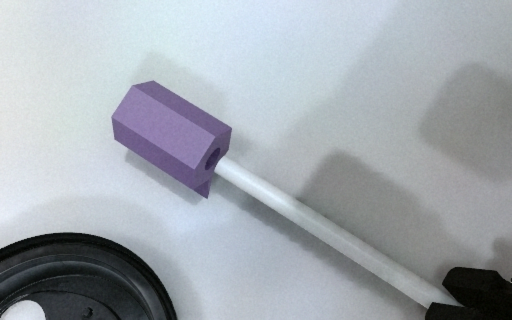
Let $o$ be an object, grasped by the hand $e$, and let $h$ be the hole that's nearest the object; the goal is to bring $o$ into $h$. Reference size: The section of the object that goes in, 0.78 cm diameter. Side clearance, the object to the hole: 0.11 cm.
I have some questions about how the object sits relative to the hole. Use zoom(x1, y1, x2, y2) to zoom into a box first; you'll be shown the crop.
zoom(190, 130, 290, 230)
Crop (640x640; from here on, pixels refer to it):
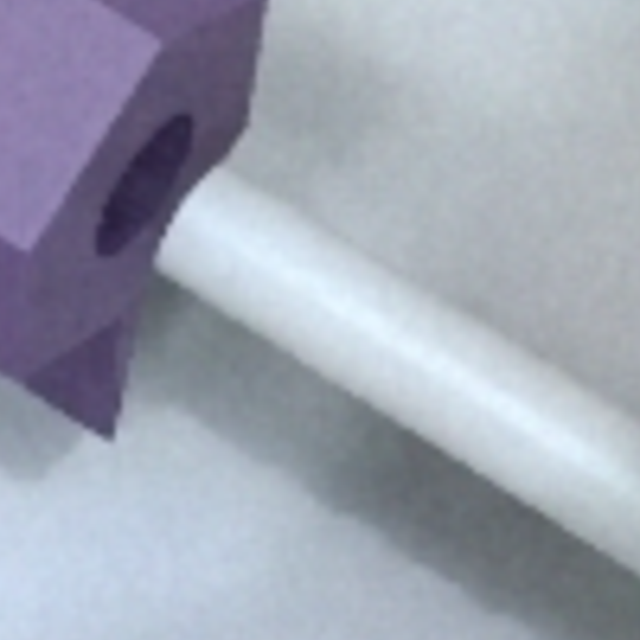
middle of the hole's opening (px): [145, 185]
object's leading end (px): [192, 216]
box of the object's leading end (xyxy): [154, 162, 229, 270]
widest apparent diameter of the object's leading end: 127 px
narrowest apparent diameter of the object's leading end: 31 px
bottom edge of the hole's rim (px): [99, 257]
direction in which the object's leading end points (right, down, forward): [-0.83, -0.52, 0.19]
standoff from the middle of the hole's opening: 3.0 mm
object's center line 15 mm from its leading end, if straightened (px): [403, 347]
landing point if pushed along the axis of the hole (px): [151, 190]

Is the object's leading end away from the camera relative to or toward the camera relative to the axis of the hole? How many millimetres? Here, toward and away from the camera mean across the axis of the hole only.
away, 1.6 mm
